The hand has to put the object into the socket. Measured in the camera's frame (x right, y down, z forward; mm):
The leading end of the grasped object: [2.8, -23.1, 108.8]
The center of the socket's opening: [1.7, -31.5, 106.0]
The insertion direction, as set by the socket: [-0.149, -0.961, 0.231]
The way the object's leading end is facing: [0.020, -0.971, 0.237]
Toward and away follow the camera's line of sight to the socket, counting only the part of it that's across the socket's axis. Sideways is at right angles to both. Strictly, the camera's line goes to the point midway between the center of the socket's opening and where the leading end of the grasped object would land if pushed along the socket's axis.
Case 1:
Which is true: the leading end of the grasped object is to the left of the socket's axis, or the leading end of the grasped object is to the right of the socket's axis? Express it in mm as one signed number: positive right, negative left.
-0.5

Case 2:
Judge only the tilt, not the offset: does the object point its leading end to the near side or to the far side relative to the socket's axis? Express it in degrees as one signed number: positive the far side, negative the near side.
1

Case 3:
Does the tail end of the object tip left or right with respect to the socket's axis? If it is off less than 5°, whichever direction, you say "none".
left

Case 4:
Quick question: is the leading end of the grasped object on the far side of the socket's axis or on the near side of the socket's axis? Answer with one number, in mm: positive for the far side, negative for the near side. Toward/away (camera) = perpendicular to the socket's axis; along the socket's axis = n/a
4.6
